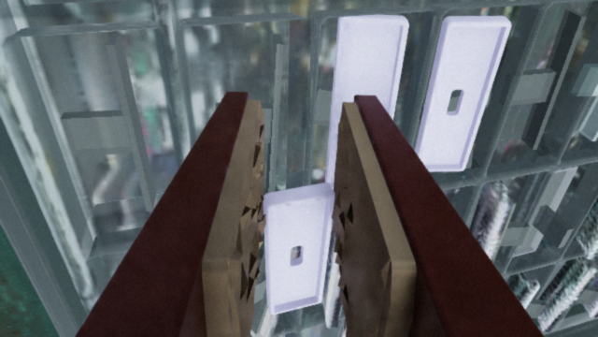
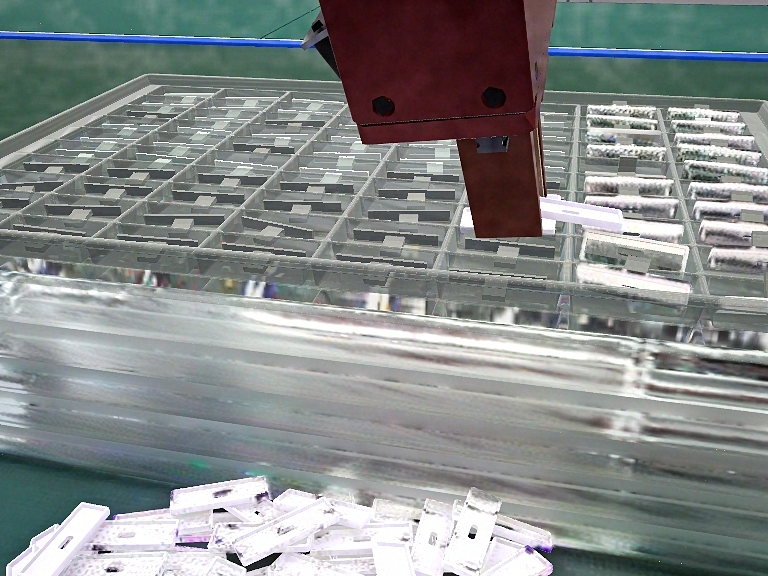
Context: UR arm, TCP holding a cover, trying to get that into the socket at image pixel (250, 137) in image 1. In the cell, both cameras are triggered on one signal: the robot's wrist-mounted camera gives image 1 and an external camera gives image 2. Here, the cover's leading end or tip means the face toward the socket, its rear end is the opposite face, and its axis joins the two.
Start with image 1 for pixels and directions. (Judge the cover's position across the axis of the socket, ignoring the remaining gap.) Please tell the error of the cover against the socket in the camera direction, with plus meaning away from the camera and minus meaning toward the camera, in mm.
+22 mm
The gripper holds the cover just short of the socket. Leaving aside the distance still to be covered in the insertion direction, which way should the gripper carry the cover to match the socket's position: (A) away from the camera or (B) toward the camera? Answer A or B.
B
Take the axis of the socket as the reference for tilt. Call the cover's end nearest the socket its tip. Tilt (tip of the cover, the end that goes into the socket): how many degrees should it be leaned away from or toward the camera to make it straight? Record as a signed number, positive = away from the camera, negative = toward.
5.9°
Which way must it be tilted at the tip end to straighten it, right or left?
left
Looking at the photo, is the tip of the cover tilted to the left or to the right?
To the right.
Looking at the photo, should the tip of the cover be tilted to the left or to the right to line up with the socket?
To the left.
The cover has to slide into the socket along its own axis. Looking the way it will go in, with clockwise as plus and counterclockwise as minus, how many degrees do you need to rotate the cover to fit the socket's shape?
+2.0°
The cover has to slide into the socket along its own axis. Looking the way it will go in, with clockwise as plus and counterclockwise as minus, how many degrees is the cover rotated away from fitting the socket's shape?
-2.0°
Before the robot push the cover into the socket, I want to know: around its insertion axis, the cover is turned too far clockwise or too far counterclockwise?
Too far counterclockwise
